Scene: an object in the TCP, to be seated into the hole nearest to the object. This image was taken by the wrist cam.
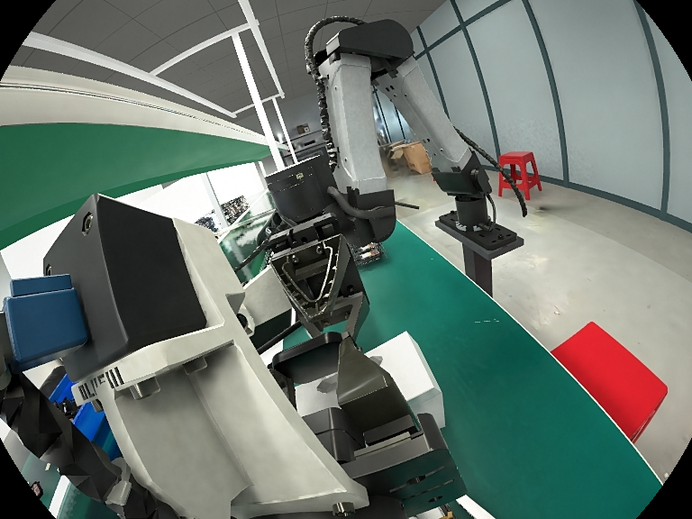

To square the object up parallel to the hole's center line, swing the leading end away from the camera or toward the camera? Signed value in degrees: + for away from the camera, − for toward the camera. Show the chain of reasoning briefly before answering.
Leading end at (328, 370)
30 mm back along its center line: (306, 353)
If it were straight, that would be at (301, 359)
The difference has a component of 2.3 px toward the camera
At about 1.33 px/mm, that's 2.3 / 1.33 = 1.7 mm
Its back end leans asin(1.7 / 30) = 3° that way, so its leading end points away from the camera
=> -3

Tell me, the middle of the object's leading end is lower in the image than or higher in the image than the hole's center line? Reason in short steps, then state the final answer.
Leading end at (328, 370), hole at (348, 375)
Gap along the axis ≈ 25.4 mm
Pushed straight in, it lands at (346, 378)
Its miss has a component of 3.3 px down in the image
Scale that way ≈ 1.32 px/mm
Offset = 3.3 / 1.32 = 2.5 mm
=> lower

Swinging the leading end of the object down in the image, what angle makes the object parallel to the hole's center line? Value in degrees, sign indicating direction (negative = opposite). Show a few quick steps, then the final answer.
Leading end at (328, 370)
30 mm back along its center line: (306, 353)
If it were straight, that would be at (301, 359)
The difference has a component of 7.3 px up in the image
At about 1.69 px/mm, that's 7.3 / 1.69 = 4.3 mm
Its back end leans asin(4.3 / 30) = 8° that way, so its leading end points down in the image
=> -8

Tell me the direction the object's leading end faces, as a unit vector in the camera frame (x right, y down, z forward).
[0.36, 0.65, 0.67]

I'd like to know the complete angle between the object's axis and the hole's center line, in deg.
9

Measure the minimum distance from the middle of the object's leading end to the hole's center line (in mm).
2.6
